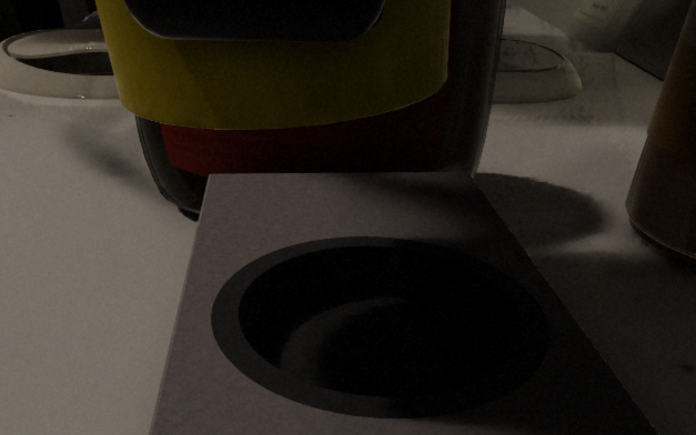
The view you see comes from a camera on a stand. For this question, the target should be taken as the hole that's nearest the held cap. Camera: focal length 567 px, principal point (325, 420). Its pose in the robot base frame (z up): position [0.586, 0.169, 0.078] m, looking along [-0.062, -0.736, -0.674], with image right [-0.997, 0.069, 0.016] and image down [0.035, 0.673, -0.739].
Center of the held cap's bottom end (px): (284, 82)
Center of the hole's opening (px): (377, 307)
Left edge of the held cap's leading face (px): (127, 90)
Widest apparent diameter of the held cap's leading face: 327 px
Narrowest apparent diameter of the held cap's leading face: 78 px
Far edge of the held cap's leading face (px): (294, 50)
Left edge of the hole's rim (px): (239, 304)
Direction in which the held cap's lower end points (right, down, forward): [0.05, 0.74, 0.68]
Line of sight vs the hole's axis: 59 degrees
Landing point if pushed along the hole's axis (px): (290, 298)

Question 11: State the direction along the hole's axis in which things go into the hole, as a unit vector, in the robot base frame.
[0.00, 0.00, -1.00]

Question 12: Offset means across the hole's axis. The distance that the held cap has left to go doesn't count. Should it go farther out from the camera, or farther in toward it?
Farther in toward the camera, 2.2 mm.

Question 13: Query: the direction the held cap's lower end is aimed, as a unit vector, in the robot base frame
[-0.06, 0.00, -1.00]

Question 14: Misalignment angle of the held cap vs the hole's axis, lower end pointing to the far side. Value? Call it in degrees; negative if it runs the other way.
0

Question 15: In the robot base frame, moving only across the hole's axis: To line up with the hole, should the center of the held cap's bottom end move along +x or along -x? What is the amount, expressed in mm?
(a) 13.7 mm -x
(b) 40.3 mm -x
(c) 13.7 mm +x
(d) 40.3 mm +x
a

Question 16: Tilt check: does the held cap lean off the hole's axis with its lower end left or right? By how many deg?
4 degrees right

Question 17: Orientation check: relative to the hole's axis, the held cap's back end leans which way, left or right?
Left
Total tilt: 4 degrees
